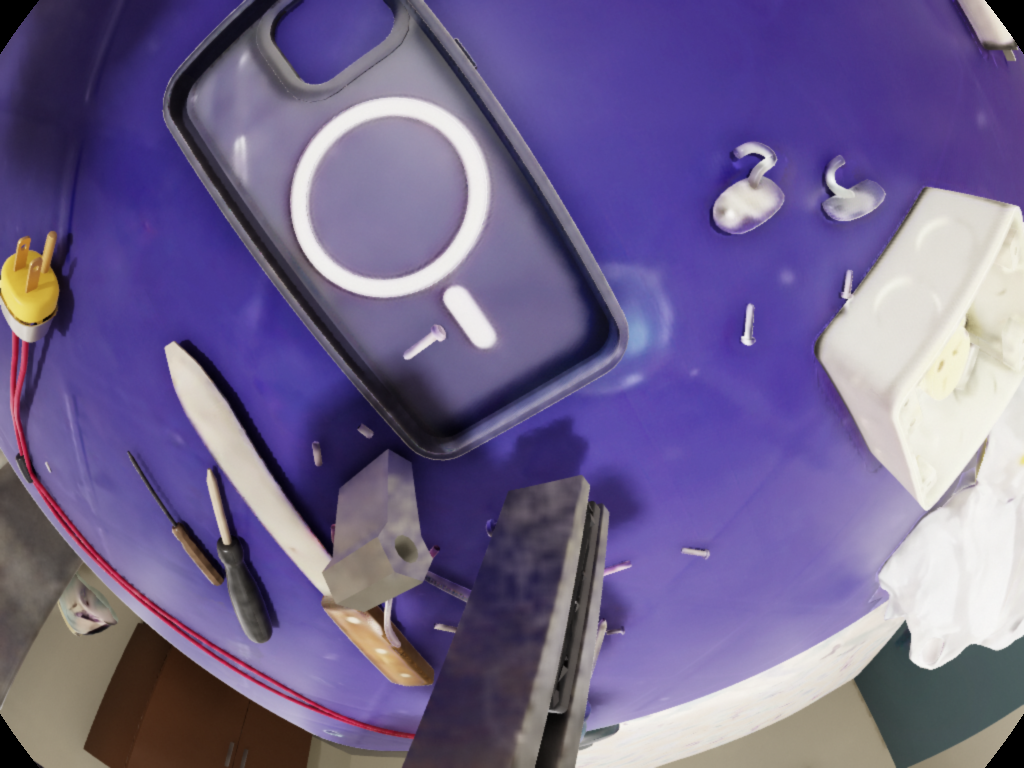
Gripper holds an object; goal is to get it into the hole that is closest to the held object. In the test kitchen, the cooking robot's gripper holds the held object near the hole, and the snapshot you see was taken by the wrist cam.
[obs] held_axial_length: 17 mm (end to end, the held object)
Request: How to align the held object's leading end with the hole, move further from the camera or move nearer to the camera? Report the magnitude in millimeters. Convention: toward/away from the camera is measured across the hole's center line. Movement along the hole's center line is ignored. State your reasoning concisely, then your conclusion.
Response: Leading end at x=489, y=530, hole at x=406, y=548
Gap along the axis ≈ 28.3 mm
Pushed straight in, it lands at x=415, y=572
Its miss has a component of 5.3 px nearer to the camera
Scale that way ≈ 2.15 px/mm
Offset = 5.3 / 2.15 = 2.5 mm
Answer: Further, 2.5 mm
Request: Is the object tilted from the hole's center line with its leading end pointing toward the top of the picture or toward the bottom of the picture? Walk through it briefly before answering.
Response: Leading end at x=489, y=530
10 mm back along its center line: x=523, y=517
If it were straight, that would be at x=520, y=511
The difference has a component of 6.9 px toward the bottom of the picture
At about 4.05 px/mm, that's 6.9 / 4.05 = 1.7 mm
Its tail end leans asin(1.7 / 10) = 10° that way, so its leading end points toward the top of the picture
Answer: Up
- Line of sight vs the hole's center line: 51 degrees
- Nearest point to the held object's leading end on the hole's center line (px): x=478, y=504
